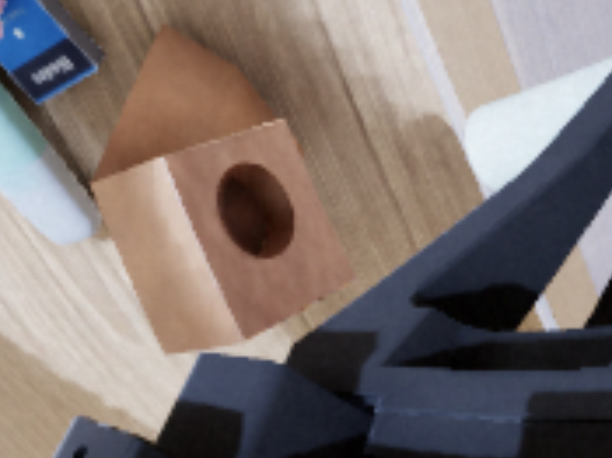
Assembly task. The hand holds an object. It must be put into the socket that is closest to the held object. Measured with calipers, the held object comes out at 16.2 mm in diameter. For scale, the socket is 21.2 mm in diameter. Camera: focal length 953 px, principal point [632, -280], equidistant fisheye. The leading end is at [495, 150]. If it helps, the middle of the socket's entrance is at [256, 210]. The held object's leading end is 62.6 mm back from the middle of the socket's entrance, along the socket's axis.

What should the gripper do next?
Swing the object's back end 4° further from the camera, pivoting on its leading end. Shift the object 3.9 mm toward the top of the picture. Then slide it straight in.
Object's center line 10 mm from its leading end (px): [539, 135]
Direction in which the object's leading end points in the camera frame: [-0.82, 0.48, 0.31]
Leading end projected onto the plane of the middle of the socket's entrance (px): [264, 227]
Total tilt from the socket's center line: 4°
